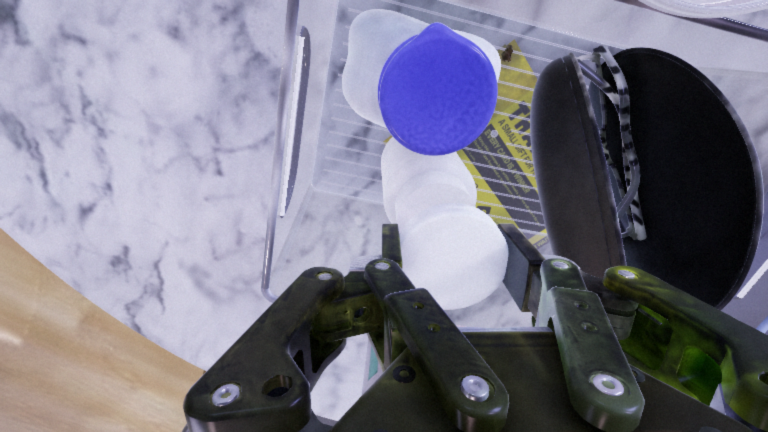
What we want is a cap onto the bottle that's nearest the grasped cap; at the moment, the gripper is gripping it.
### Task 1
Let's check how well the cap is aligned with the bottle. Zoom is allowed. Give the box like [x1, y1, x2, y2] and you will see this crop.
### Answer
[340, 130, 550, 340]
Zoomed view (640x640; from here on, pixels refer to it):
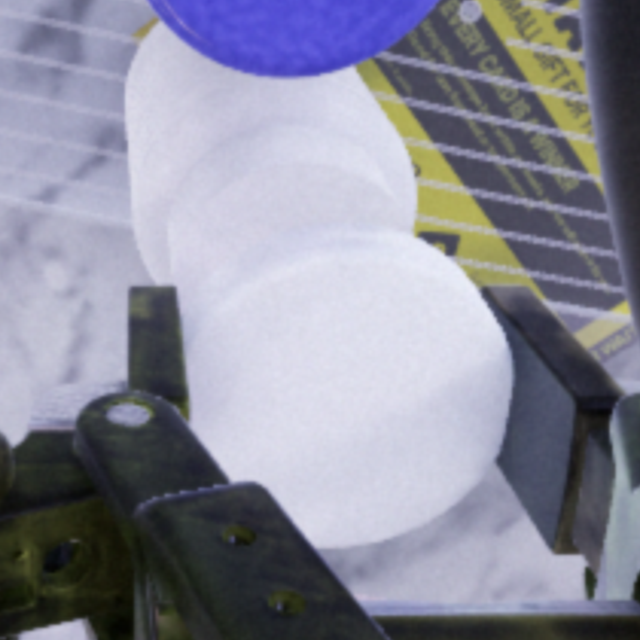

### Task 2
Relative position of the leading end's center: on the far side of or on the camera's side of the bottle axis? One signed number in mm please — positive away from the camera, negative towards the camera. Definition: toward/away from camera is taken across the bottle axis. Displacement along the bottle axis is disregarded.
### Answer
-0.4

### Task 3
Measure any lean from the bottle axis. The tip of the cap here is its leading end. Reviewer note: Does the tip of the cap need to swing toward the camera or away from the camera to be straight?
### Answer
The tip needs to swing 2.5° toward the camera.

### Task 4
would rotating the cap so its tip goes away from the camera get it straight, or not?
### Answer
no

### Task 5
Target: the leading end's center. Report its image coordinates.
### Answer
(329, 370)

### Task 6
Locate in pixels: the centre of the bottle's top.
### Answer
(295, 275)

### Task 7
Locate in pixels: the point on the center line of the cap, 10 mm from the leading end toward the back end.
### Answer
(342, 407)

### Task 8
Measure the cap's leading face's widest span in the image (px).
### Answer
328

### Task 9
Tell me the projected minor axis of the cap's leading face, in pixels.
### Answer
276

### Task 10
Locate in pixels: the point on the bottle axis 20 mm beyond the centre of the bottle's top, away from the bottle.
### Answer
(316, 338)

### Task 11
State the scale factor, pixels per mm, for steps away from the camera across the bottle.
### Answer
5.2

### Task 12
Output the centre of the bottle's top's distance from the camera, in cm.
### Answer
19.2 cm

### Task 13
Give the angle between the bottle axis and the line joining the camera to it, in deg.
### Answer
29.9

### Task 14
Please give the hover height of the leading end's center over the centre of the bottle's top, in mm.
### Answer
29.6

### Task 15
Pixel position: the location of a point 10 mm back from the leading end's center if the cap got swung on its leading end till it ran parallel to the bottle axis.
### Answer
(343, 410)

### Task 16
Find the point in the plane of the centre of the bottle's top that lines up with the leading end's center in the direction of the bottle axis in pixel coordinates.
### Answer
(296, 273)

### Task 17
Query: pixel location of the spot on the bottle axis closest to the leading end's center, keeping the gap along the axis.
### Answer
(328, 372)

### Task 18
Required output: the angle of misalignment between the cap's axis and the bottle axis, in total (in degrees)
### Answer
2.5
